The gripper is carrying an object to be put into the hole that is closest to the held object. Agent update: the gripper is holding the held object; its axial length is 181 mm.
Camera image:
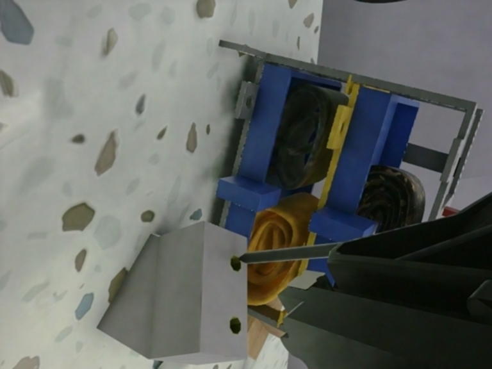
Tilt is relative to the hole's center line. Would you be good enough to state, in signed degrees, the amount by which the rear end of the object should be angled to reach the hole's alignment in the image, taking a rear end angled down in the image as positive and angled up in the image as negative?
-5.9°
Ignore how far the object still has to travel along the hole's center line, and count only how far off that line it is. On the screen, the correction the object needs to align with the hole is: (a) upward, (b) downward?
(b) downward
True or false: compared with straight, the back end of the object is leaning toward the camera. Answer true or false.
true
